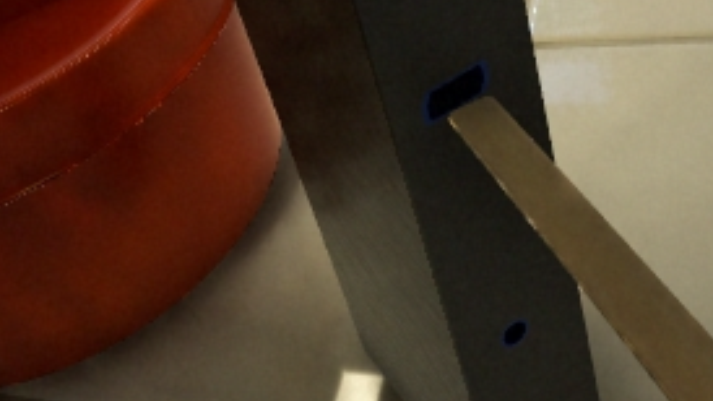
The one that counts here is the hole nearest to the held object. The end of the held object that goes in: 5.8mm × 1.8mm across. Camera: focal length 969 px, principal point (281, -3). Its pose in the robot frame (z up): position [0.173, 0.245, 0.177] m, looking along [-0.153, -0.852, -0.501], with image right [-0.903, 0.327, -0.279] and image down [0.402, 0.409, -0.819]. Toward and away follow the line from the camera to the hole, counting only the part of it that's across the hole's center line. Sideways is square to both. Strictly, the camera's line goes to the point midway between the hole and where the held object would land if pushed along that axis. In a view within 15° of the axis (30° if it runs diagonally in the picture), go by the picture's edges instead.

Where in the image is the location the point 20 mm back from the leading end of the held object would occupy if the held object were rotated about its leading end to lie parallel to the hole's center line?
(604, 208)
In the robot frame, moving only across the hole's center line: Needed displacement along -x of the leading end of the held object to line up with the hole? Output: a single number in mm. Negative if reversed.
0.4
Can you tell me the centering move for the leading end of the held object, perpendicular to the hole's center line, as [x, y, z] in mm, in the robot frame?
[-0.4, -0.1, 0.1]
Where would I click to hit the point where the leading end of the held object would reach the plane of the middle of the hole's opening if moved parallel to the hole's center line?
(453, 95)
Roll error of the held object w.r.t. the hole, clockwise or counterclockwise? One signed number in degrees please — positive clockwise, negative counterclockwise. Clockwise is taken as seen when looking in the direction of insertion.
-2
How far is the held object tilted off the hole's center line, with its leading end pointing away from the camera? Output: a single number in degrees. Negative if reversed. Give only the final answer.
8
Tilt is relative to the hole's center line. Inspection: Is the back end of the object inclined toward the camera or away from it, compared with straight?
The back end is inclined 8° toward the camera.
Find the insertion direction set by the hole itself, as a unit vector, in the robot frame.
[0.13, -0.99, 0.00]
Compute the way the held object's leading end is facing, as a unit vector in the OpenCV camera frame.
[-0.23, -0.41, 0.88]
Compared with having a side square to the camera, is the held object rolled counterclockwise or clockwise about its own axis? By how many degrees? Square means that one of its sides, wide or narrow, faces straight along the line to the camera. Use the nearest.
16° clockwise
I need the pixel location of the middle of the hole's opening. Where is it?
(456, 92)
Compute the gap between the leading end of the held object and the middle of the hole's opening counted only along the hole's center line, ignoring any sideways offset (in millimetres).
3.1
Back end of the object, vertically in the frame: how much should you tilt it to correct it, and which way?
10°, up
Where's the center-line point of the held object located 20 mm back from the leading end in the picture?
(561, 224)
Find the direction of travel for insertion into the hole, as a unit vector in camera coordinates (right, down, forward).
[-0.44, -0.35, 0.82]
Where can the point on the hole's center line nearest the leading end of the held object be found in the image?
(473, 105)
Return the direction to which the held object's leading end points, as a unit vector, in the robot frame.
[-0.09, -0.99, -0.04]
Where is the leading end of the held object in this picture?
(470, 107)
